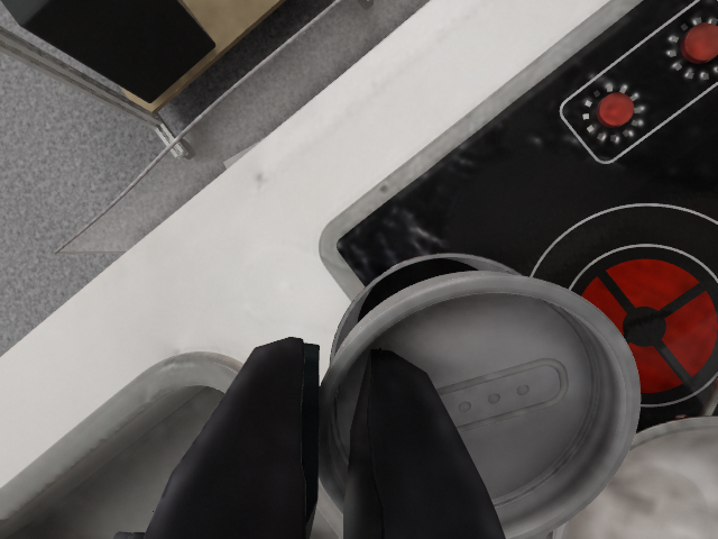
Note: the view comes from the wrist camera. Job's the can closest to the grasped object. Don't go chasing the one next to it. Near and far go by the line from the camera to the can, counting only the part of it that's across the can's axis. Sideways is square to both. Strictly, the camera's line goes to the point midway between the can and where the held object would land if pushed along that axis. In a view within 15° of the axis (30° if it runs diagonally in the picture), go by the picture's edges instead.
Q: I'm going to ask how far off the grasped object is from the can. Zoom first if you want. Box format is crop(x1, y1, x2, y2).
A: crop(250, 109, 680, 539)
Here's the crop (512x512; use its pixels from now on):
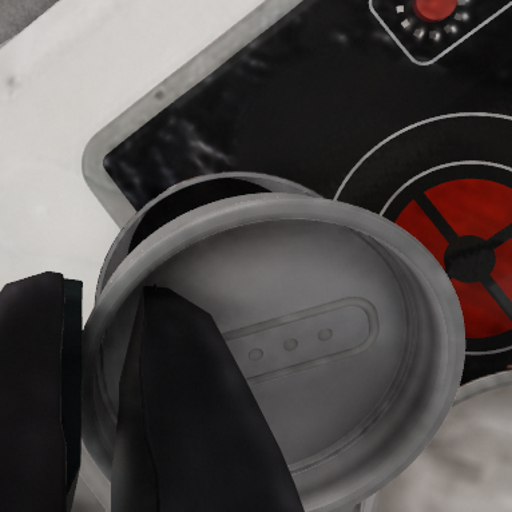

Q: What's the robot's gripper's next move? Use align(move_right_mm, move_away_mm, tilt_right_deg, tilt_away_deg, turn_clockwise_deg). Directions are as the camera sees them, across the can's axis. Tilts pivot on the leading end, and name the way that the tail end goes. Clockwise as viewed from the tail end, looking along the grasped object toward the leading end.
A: align(-0.4, -0.6, -3, -19, 0)
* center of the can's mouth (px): [238, 317]
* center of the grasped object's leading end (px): [253, 349]
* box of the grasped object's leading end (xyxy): [86, 191, 415, 478]
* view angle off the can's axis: 16.9 degrees
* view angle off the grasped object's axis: 39.2 degrees
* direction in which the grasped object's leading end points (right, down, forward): [-0.06, -0.31, 0.95]
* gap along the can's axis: 19.4 mm
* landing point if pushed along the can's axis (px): [241, 319]
